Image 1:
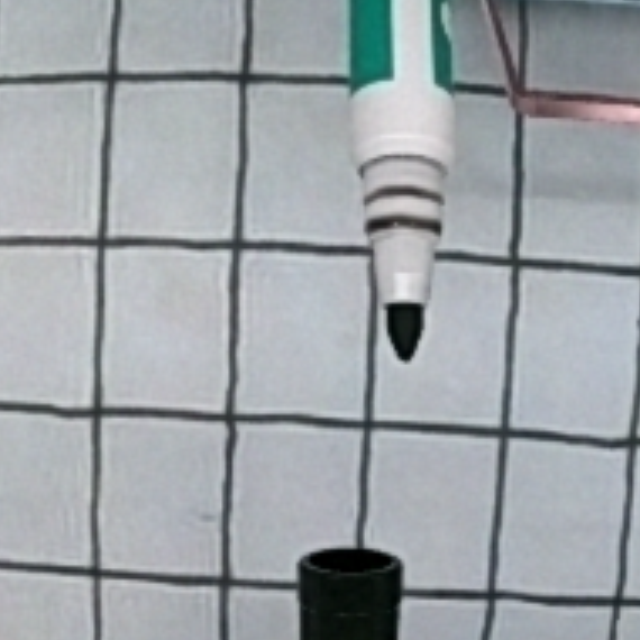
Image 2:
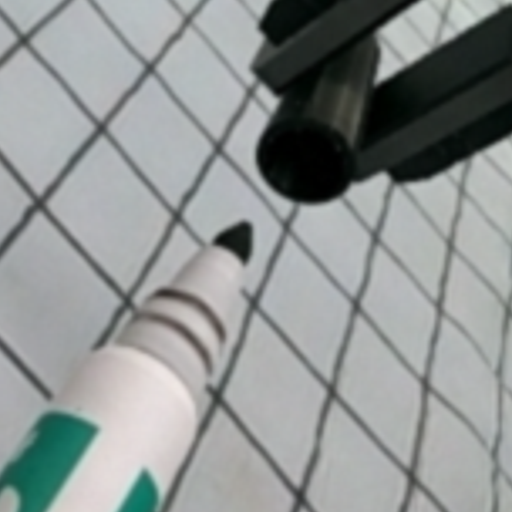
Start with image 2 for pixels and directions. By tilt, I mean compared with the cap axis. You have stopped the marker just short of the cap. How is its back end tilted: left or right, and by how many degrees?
Left, 8°
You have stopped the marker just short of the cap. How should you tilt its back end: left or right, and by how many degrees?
Right, 8°
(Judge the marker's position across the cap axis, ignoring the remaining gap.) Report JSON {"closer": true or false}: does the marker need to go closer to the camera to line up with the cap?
{"closer": false}
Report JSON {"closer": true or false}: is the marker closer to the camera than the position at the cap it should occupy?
{"closer": true}
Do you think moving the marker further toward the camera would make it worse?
Yes
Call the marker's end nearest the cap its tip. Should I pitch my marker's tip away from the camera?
Yes.
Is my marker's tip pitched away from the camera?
No.
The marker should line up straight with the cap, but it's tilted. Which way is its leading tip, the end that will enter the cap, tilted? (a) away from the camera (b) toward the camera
b
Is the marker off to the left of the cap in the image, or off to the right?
It's off to the left.
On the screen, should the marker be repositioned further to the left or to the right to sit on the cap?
It should be repositioned further to the right.
